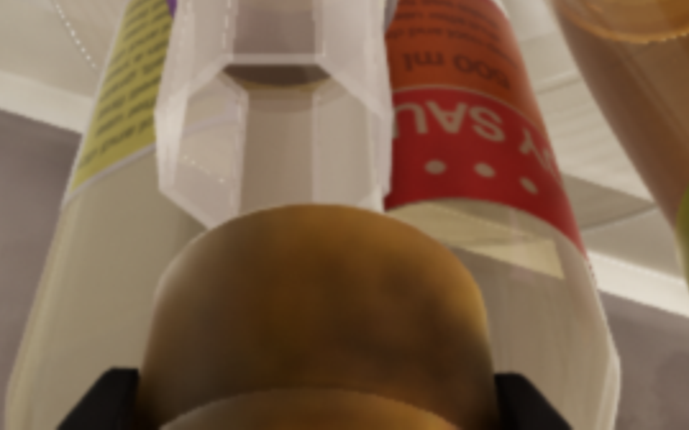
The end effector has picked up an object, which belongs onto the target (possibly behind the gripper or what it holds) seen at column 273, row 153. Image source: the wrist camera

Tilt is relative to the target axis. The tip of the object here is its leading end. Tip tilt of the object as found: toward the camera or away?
As found, the tip is tilted 5° toward the camera.
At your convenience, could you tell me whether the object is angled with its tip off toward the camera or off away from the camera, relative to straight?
Toward
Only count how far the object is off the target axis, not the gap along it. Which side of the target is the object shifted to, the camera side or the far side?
The far side, 8 mm.
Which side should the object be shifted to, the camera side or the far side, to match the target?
The camera side, 8 mm.
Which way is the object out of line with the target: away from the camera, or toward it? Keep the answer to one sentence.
It is out of line away from the camera.
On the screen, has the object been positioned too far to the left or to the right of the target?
It has been positioned too far to the right.
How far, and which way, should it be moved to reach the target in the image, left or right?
5 mm left
